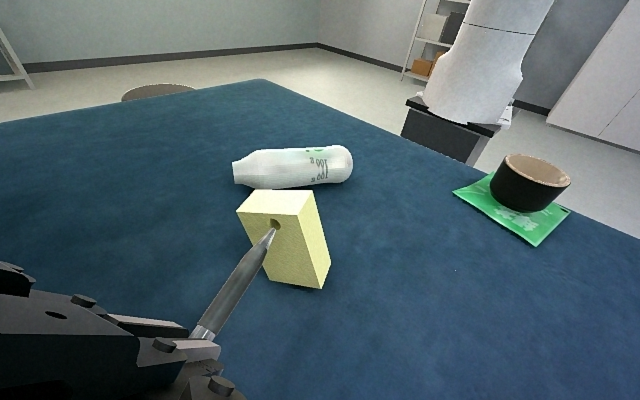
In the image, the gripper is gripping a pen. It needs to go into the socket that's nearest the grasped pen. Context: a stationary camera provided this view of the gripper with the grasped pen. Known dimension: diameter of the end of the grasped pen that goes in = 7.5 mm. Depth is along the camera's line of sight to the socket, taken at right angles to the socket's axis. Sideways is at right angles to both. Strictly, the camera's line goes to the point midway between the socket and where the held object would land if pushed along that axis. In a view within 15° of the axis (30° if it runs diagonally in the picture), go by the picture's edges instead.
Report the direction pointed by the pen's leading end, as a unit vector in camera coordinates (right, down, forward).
[0.37, -0.66, 0.66]
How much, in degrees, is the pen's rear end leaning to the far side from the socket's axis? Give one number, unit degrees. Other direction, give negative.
+7
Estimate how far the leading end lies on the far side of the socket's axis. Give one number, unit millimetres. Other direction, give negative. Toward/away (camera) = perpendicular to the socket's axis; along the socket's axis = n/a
-4
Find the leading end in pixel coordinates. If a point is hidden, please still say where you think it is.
(273, 229)
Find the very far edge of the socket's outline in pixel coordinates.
(270, 228)
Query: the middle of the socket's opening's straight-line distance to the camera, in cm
14.7 cm
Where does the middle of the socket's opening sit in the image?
(273, 224)
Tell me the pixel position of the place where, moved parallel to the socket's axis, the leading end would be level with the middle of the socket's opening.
(278, 222)
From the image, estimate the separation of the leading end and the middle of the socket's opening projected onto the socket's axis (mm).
6 mm
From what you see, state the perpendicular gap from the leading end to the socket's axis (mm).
4 mm
